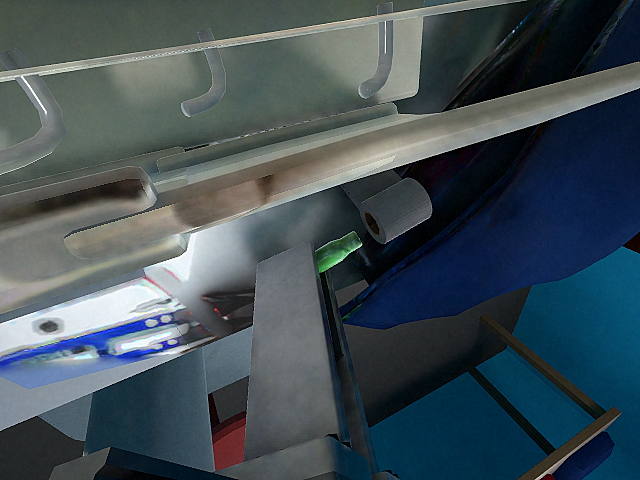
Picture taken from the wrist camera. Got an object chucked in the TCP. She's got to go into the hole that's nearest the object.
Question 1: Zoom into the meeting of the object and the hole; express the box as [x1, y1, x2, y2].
[290, 180, 400, 290]
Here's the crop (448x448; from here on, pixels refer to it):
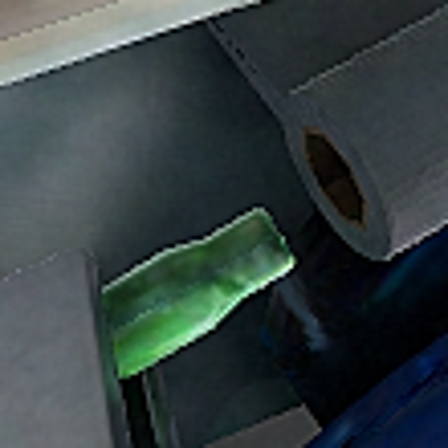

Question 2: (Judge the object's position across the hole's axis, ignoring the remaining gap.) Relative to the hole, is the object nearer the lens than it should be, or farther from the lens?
Farther

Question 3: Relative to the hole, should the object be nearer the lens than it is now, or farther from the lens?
Nearer

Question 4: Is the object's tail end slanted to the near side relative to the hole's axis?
No

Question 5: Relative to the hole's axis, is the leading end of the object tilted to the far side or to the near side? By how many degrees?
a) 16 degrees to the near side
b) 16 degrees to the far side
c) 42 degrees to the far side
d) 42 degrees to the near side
a

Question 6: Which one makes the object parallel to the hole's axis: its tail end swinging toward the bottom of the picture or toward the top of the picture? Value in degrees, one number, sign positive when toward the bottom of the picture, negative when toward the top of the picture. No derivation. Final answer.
-1
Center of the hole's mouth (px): [334, 177]
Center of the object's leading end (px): [279, 234]
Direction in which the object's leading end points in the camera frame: [0.85, -0.52, -0.13]
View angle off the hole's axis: 71 degrees
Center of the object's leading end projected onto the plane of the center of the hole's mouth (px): [324, 209]
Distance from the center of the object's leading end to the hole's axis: 9.2 mm
